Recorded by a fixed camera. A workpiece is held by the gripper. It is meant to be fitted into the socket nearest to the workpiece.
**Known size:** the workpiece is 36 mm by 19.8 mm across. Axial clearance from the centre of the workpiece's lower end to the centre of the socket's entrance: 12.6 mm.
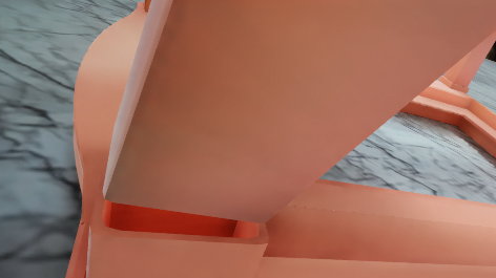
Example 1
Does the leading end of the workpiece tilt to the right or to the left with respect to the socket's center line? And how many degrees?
left, 11°
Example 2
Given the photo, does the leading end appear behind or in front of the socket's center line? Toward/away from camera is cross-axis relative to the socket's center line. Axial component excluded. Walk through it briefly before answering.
Leading end at [195, 175], socket at [186, 207]
Gap along the axis ≈ 12.6 mm
Pushed straight in, it lands at [185, 216]
Its miss has a component of 8.5 px toward the viewer
Scale that way ≈ 2.55 px/mm
Offset = 8.5 / 2.55 = 3.3 mm
So: in front
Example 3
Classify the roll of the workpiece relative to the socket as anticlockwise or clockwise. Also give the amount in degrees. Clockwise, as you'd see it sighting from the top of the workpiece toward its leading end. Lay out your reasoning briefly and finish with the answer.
Across its leading end, its midline runs from [108, 157] to [265, 188]
Matched to the socket, that would run from [108, 156] to [265, 190]
So it's rolled about 1° anticlockwise
So: anticlockwise, 1°
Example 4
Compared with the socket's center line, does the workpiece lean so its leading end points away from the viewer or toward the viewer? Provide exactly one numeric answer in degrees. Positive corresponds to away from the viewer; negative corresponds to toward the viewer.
24
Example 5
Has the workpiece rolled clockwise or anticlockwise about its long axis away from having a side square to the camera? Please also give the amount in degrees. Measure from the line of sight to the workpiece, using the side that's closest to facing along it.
anticlockwise, 26°
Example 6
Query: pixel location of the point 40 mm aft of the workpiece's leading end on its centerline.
[278, 53]
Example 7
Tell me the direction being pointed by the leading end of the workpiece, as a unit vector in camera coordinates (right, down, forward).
[-0.54, 0.44, 0.72]
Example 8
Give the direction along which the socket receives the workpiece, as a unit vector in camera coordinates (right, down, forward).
[-0.35, 0.79, 0.51]
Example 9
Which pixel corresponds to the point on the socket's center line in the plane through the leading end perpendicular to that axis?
[196, 167]
